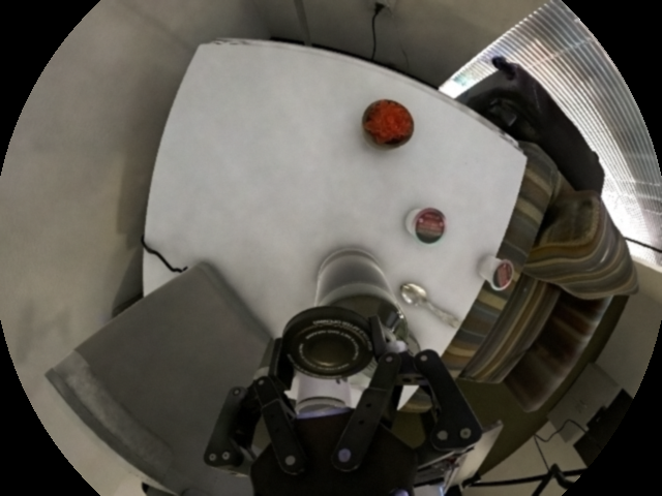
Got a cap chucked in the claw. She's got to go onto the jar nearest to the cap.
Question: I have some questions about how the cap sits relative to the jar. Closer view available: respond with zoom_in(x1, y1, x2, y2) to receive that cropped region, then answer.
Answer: zoom_in(220, 210, 500, 490)
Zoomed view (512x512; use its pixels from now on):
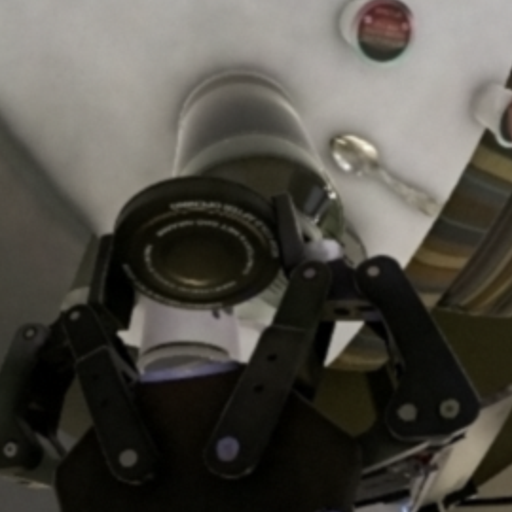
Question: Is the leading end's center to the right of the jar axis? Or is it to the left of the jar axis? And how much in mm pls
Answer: 24.6 mm left
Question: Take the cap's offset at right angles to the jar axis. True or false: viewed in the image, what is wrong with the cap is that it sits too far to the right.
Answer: False
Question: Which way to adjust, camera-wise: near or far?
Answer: Far.
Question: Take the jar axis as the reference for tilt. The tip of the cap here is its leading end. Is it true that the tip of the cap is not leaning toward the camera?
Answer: No
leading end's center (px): (199, 243)
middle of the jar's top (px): (262, 276)
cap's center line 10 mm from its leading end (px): (199, 261)
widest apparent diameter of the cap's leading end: 171 px
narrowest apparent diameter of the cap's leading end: 120 px
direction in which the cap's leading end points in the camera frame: [0.01, -0.36, 0.93]
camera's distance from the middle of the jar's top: 19.2 cm
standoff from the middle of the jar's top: 4.4 mm
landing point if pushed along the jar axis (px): (199, 236)
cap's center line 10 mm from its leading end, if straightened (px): (198, 259)
